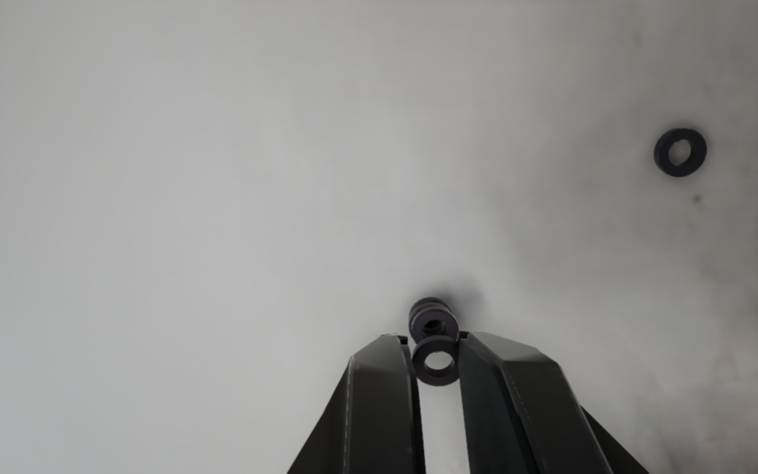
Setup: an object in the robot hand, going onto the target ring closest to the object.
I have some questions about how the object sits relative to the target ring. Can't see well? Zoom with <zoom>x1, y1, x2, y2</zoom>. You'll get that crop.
<zoom>340, 240, 520, 420</zoom>
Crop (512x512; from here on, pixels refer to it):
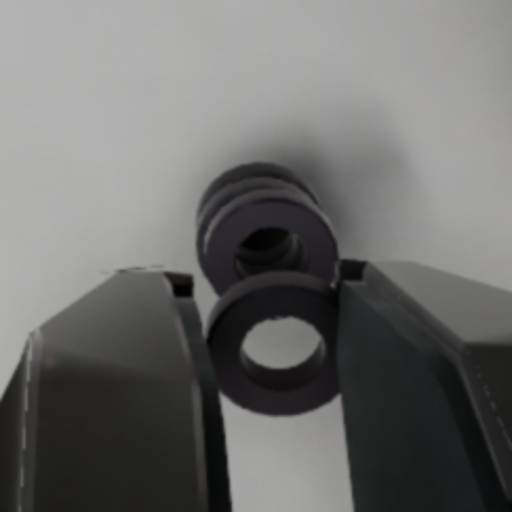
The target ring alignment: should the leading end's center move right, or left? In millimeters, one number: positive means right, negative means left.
0.3
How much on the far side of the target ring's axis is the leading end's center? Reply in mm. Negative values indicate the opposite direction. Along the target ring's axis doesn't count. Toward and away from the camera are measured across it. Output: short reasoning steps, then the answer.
Leading end at (280, 334), target ring at (271, 261)
Gap along the axis ≈ 15.5 mm
Pushed straight on, it lands at (262, 230)
Its miss has a component of 32.2 px to the near side
Scale that way ≈ 12.99 px/mm
Offset = 32.2 / 12.99 = 2.5 mm
Answer: -2.5
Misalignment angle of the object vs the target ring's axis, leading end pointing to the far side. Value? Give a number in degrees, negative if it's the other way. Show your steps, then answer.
If it were straight, the object would be seen about 28° from end-on
It's seen about 33° from end-on
Its back end leans 33 - 28 = 5° to the far side, so its leading end points to the near side
Answer: -5
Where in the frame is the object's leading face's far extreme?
(291, 398)
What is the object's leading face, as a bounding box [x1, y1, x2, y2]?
[203, 268, 356, 398]
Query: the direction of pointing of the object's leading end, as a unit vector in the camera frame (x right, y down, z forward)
[0.01, -0.37, 0.93]
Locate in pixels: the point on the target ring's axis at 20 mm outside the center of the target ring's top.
(297, 406)
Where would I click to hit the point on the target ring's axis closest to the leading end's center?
(290, 369)
